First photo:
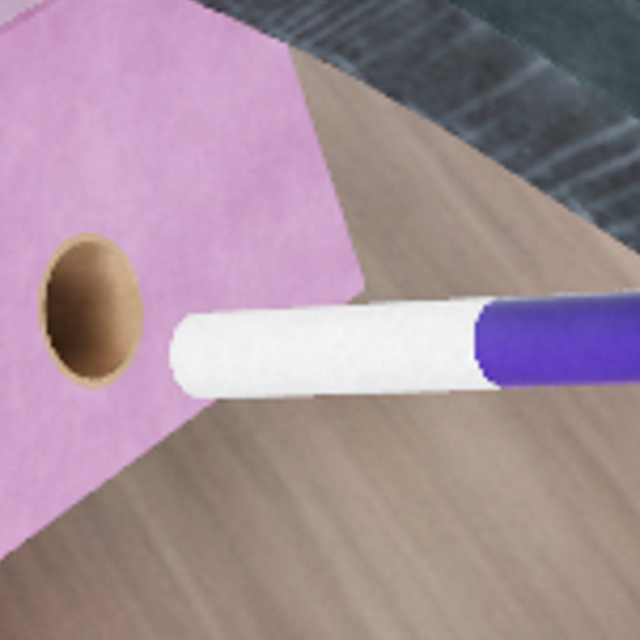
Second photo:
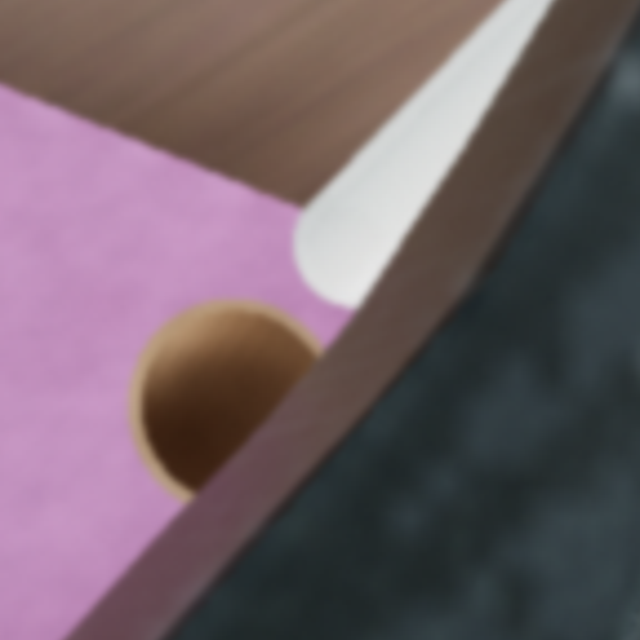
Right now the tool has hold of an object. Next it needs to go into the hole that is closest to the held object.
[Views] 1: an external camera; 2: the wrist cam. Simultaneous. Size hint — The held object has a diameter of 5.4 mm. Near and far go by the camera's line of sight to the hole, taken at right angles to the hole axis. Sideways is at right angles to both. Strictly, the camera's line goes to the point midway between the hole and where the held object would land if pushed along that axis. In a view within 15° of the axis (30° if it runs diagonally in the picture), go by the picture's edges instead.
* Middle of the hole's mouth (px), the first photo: (91,310)
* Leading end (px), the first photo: (201,355)
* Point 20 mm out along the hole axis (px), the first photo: (327,297)
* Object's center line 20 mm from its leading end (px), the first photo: (429,346)
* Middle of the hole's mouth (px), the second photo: (238,404)
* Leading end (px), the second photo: (348,248)
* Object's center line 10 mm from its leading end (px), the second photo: (454,142)
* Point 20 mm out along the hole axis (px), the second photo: (416,169)
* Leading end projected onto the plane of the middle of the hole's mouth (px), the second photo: (274,346)
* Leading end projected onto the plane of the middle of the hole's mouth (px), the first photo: (100,360)

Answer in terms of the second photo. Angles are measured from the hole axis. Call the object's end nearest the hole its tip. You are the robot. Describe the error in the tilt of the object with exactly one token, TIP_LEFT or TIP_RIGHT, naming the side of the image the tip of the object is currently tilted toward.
TIP_LEFT

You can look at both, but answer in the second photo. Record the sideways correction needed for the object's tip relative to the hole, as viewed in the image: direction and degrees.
Right, 5°

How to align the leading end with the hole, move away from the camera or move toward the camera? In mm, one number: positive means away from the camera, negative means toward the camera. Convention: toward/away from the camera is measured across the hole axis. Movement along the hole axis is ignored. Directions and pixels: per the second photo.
-3.3

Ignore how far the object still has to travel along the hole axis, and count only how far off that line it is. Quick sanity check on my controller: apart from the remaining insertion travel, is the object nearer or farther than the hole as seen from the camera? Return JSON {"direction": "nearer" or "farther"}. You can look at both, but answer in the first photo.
{"direction": "farther"}

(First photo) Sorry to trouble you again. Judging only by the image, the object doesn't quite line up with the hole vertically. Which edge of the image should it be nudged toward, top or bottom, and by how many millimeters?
Top, 3.3 mm

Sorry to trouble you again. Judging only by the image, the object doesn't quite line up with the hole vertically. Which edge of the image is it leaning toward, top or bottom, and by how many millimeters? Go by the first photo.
Bottom, 3.3 mm
